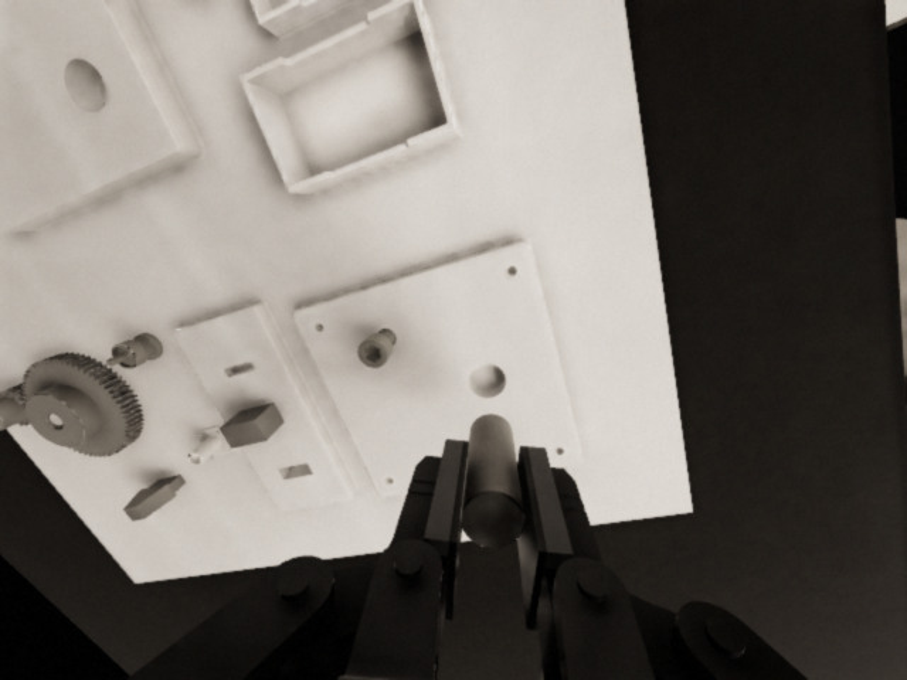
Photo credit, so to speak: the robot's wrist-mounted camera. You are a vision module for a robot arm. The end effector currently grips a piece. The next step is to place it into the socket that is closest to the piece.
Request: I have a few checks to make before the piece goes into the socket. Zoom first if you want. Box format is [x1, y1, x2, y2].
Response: [370, 270, 710, 610]
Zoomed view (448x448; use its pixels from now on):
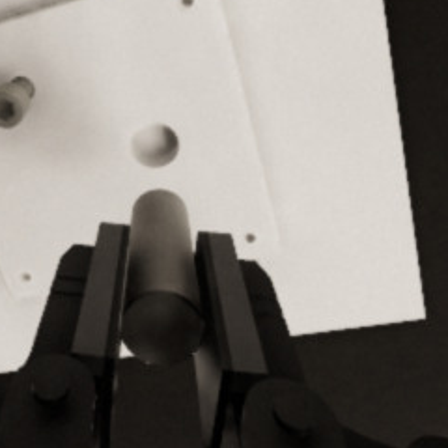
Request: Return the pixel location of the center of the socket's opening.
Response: [153, 145]
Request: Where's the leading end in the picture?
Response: [159, 214]
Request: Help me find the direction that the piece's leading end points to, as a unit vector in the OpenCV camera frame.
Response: [0.09, -0.19, 0.98]
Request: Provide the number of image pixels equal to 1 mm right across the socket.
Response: 2.9
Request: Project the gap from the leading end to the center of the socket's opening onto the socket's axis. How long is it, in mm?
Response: 33.3 mm
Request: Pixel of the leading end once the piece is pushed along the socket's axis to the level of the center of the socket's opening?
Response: [162, 157]
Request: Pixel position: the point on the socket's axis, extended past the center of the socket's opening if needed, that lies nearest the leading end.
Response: [148, 200]
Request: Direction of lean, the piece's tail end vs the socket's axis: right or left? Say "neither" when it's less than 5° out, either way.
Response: neither
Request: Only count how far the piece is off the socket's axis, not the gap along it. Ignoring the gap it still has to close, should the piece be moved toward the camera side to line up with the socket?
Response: Yes
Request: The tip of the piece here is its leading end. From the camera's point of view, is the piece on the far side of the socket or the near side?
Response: The far side
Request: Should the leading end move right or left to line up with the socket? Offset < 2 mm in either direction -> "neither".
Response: Left
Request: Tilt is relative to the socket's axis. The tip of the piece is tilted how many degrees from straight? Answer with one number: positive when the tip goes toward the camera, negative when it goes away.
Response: -10°
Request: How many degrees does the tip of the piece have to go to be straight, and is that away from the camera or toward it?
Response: 10°, toward the camera
